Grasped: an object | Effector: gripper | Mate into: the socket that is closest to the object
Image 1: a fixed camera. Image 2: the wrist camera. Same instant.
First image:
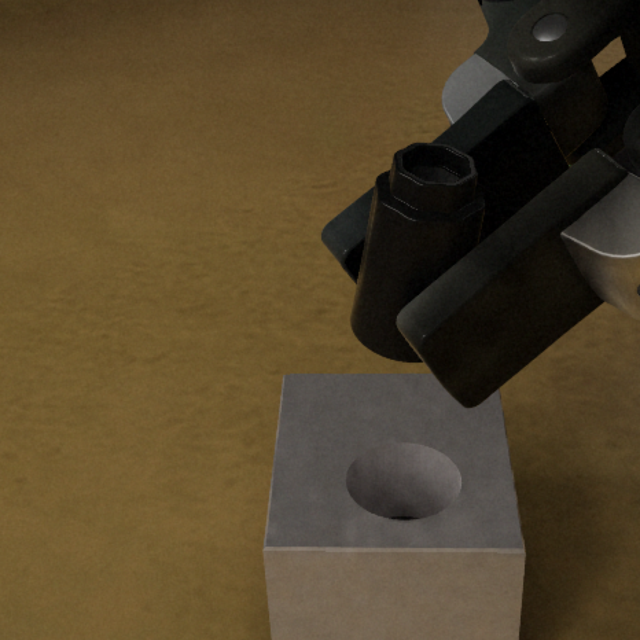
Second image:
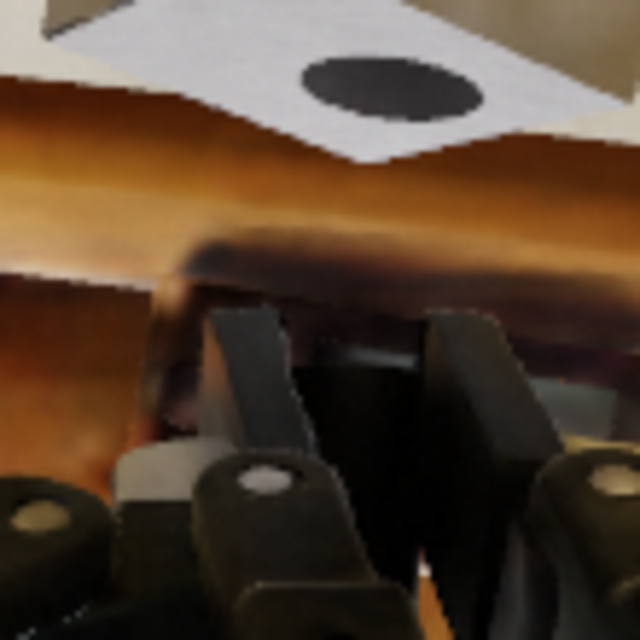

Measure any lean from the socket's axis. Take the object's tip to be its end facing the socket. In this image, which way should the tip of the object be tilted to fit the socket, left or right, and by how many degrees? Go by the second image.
Right, 10 degrees

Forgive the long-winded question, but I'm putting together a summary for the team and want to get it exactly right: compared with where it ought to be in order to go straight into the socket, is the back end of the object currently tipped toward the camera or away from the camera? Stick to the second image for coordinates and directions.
Toward
